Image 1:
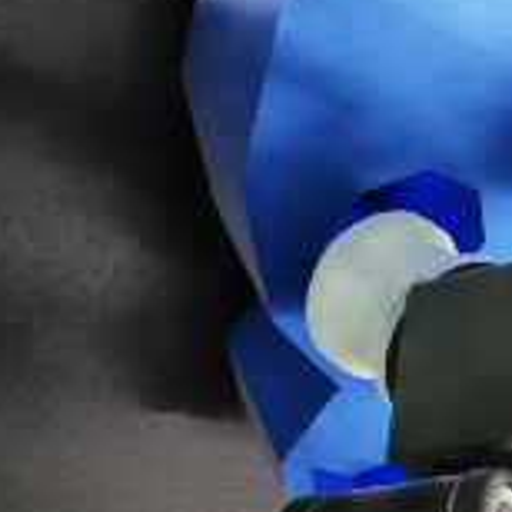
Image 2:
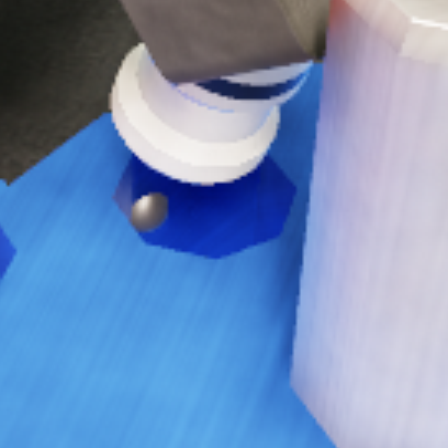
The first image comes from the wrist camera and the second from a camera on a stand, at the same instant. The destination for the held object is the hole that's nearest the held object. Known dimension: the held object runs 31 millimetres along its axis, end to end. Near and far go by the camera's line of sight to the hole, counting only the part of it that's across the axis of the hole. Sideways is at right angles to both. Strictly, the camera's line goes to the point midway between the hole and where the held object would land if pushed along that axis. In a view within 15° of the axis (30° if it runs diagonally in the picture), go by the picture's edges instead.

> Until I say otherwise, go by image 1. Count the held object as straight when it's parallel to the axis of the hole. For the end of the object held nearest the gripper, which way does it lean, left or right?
right

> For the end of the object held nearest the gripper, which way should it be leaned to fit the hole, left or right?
left

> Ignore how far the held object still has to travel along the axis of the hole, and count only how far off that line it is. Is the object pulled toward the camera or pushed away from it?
pulled

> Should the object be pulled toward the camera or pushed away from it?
pushed

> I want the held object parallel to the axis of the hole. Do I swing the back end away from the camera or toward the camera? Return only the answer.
Away

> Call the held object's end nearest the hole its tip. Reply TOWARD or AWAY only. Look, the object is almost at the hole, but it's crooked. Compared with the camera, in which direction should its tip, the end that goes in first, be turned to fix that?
TOWARD
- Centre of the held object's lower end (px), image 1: (370, 283)
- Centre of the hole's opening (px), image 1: (407, 244)
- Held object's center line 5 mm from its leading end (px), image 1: (397, 302)
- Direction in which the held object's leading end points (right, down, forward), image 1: [-0.63, -0.32, 0.70]
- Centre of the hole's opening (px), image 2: (205, 193)
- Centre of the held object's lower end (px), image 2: (187, 123)
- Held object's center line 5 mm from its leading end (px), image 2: (200, 94)
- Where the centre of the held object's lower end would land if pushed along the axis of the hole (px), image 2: (186, 157)
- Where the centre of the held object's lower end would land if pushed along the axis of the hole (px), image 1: (355, 256)
